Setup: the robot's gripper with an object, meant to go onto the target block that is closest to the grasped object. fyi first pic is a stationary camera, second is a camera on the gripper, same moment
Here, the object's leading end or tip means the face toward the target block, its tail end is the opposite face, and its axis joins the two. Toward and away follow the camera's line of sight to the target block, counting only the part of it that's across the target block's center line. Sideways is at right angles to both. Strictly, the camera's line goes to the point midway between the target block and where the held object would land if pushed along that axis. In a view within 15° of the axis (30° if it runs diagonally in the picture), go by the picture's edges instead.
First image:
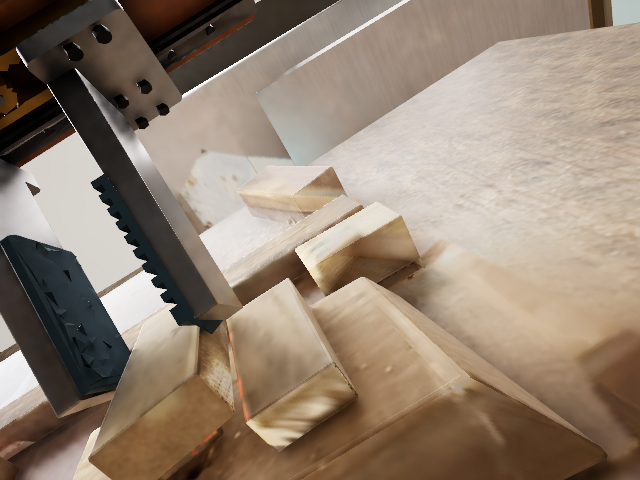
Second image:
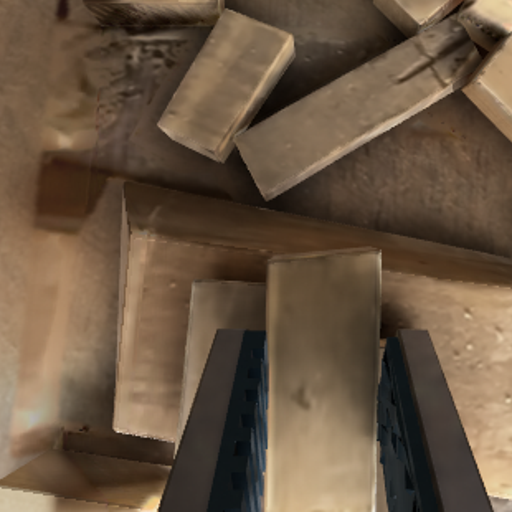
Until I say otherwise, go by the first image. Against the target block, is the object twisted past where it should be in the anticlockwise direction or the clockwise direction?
anticlockwise
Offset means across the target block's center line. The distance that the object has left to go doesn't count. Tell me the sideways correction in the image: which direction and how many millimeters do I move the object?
Right, 21.1 mm
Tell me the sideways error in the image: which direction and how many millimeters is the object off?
Left, 21.1 mm
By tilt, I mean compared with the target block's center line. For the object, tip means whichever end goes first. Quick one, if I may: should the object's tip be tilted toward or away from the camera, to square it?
Away
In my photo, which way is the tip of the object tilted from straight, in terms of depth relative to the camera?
Toward the camera
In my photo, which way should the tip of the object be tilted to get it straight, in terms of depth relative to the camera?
Away from the camera
